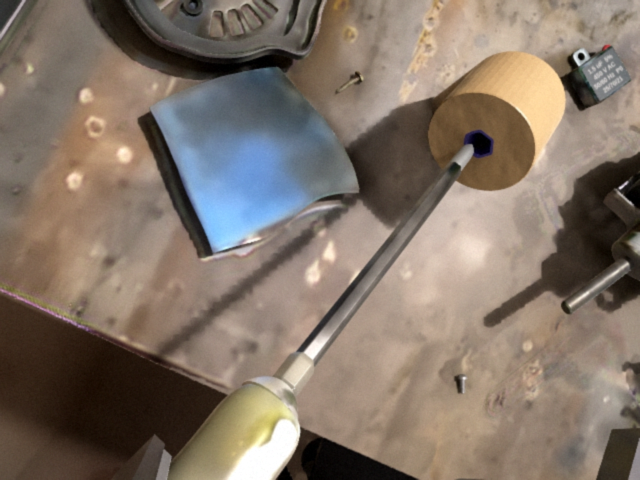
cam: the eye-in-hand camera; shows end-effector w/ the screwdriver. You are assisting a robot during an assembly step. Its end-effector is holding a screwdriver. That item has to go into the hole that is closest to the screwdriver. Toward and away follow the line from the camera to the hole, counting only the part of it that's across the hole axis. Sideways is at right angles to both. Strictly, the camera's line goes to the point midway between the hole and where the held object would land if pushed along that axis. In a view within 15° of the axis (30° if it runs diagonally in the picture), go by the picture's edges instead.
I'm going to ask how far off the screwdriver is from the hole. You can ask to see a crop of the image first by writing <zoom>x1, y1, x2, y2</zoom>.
<zoom>420, 90, 520, 190</zoom>
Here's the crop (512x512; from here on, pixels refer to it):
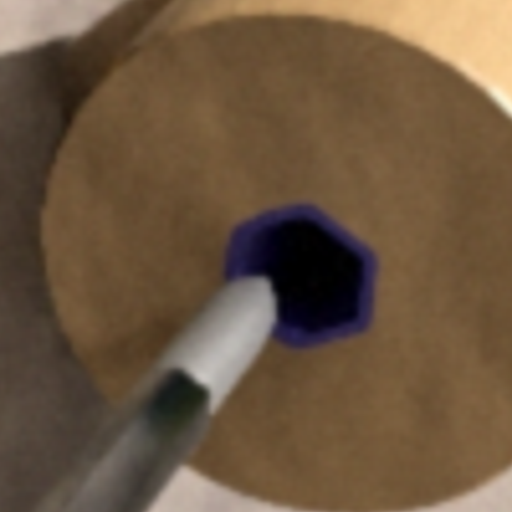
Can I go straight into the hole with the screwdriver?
No. Move the screwdriver 2.2 mm right and 2.6 mm to the near side. Then push it straight in.
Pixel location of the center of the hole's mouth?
(301, 277)
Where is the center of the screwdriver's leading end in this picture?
(263, 283)
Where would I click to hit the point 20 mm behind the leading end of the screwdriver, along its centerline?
(174, 398)
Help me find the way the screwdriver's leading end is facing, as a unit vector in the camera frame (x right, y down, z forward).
[0.54, -0.58, 0.61]
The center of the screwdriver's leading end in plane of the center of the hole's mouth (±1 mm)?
Yes
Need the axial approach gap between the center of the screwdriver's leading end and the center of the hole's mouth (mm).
0.1 mm
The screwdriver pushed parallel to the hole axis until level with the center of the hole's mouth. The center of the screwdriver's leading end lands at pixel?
(264, 282)
